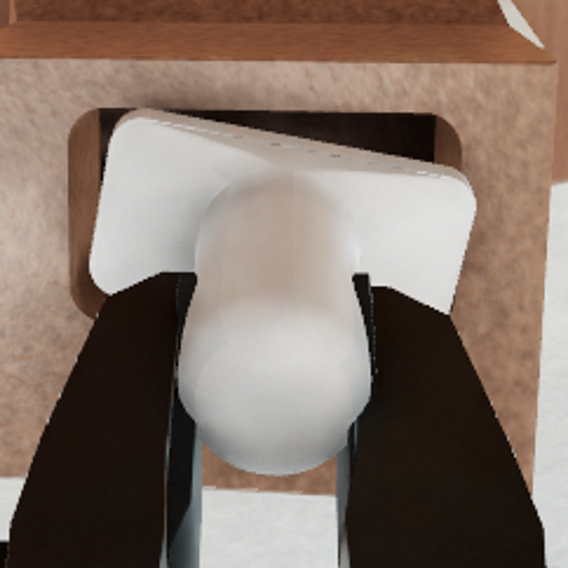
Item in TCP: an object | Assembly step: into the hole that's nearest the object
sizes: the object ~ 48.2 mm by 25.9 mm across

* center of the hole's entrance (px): (259, 220)
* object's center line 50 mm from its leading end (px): (272, 395)
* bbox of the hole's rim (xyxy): [67, 107, 463, 335]
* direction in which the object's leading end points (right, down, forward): [0.13, -0.28, 0.95]
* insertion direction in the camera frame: [0.13, -0.20, 0.97]
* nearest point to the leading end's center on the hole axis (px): (259, 223)
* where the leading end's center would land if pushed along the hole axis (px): (277, 222)
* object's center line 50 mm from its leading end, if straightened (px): (273, 354)

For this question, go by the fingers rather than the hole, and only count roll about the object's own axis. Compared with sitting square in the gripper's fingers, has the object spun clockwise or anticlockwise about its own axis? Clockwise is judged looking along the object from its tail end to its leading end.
clockwise

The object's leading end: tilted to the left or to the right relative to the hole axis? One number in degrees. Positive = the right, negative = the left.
0

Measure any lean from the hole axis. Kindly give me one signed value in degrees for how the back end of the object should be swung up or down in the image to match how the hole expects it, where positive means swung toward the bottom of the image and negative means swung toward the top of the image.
-5°

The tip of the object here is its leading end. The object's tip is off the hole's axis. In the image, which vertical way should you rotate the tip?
Down

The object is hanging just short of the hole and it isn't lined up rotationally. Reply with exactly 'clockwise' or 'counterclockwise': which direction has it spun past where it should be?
clockwise

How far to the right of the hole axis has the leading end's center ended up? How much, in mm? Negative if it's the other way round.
2

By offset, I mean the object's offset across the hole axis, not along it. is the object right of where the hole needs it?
yes
